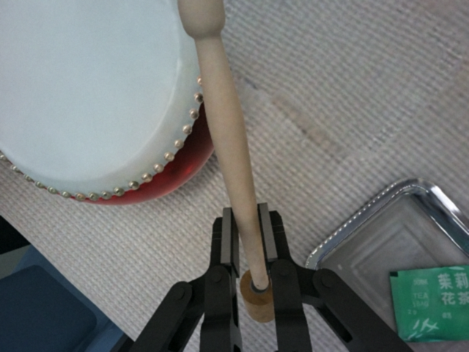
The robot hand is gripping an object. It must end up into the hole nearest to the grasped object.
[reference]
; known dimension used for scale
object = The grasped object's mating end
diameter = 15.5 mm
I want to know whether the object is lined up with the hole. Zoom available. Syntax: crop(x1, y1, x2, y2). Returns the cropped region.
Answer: crop(210, 230, 310, 330)
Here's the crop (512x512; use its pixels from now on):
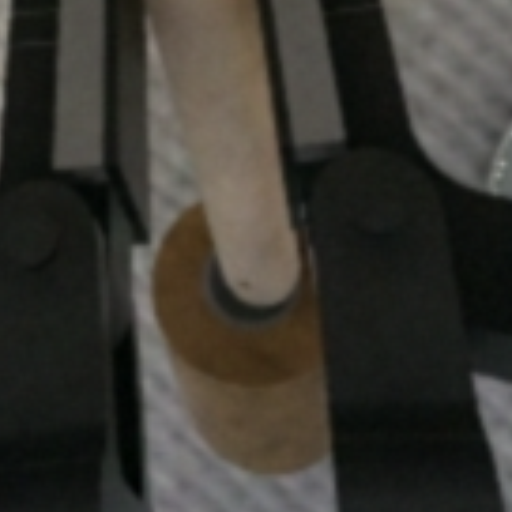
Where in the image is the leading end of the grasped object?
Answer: (261, 268)
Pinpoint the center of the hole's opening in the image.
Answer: (251, 278)
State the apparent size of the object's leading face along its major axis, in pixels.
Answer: 79 px
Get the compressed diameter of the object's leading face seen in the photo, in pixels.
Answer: 73 px
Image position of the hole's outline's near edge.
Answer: (259, 321)
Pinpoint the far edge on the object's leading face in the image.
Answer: (254, 230)
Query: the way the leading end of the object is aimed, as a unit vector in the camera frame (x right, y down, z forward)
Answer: [0.17, 0.71, 0.68]
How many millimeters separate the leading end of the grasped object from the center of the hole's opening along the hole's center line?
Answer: 3.2 mm
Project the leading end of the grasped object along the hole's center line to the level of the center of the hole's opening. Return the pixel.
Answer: (263, 276)
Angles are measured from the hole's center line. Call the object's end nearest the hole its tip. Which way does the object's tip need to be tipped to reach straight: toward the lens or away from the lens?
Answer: Toward the lens, by 9°.
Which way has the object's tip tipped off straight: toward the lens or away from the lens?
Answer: Away from the lens, by 9°.
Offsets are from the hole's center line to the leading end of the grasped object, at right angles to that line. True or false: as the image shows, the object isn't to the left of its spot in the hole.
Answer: True
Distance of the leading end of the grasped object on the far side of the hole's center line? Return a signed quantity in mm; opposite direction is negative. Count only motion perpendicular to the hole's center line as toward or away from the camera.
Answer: 0.1
